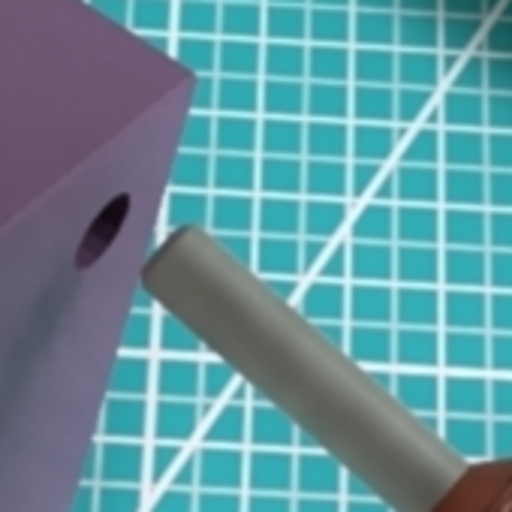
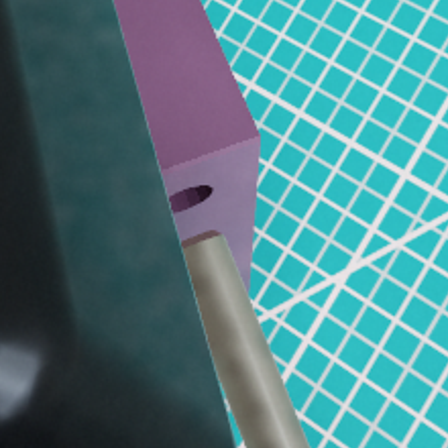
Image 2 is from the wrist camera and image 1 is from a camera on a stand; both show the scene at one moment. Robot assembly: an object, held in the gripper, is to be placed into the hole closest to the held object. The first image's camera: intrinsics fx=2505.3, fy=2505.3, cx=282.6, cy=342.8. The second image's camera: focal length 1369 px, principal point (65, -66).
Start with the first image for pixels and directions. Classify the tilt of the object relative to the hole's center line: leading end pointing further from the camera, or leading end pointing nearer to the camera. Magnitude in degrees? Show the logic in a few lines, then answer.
If it were straight, the object would be seen about 73° from end-on
It's seen about 83° from end-on
Its back end leans 83 - 73 = 10° further from the camera, so its leading end points nearer to the camera
Final answer: Nearer, 10°

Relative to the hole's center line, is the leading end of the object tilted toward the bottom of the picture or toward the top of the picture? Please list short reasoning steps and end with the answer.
Leading end at (161, 248)
20 mm back along its center line: (358, 421)
If it were straight, that would be at (375, 391)
The difference has a component of 35.2 px toward the bottom of the picture
At about 13.27 px/mm, that's 35.2 / 13.27 = 2.7 mm
Its back end leans asin(2.7 / 20) = 8° that way, so its leading end points toward the top of the picture
Final answer: Up

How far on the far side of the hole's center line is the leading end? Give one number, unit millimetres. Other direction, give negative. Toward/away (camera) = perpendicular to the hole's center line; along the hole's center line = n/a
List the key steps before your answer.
The first image: leading end at (161, 248), hole at (102, 231)
The second image: leading end at (194, 237), hole at (184, 199)
Let g be the gap along the axis, d the offset away from the first image's camera, and s the offset downward in the first image
s ≈ -1.4 mm
In the first image it looks 4.4 mm out along the axis: 0.95 g + 0.31 d = 4.4
In the second image it looks -0.6 mm across the axis (right is positive): 0.6 d - 0.8 s = -0.6
Solving: g = 5.6 mm, d = -2.9 mm
Final answer: -2.9
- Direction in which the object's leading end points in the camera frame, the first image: [-0.75, -0.66, 0.05]
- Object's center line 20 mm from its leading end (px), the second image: (262, 410)
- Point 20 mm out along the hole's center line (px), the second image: (249, 361)
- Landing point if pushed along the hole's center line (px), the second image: (176, 193)
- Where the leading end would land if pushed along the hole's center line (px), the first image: (102, 209)

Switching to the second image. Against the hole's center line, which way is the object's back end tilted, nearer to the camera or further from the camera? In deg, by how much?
Further, 13°

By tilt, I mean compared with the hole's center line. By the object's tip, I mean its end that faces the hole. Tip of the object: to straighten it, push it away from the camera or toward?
Away
